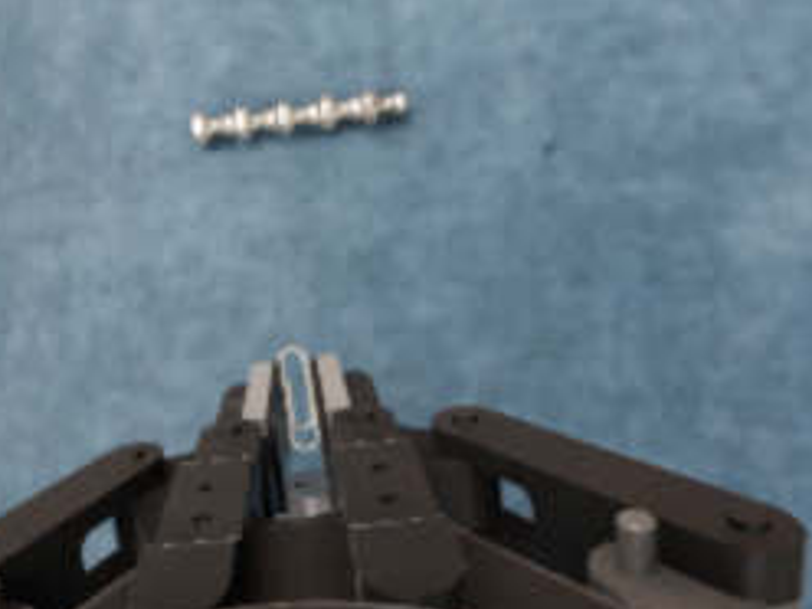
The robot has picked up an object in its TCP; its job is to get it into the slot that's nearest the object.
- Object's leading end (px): [306, 450]
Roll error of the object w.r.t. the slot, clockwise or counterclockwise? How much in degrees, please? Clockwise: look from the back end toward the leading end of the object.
Unclear from this view: probably between 6° clockwise and 42° counterclockwise. A closer look or another angle would help.
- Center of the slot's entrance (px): [312, 483]
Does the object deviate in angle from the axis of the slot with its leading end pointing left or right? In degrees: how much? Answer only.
Left, 2°
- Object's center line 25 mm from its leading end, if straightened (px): [290, 357]
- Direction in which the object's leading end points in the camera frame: [0.13, 0.95, 0.28]
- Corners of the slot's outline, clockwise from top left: [293, 483], [330, 478], [330, 482], [293, 487]
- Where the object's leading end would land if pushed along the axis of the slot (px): [311, 479]
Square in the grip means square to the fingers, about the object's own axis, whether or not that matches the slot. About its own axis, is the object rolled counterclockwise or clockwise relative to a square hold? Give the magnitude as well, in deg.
Can't tell exactly from this view: probably between 24° clockwise and 24° counterclockwise. I'd look again from closer, or from another side.
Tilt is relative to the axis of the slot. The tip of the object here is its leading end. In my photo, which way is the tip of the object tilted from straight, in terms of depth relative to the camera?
Away from the camera
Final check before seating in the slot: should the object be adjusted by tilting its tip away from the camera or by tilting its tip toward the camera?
It should be adjusted by tilting its tip 6° toward the camera.
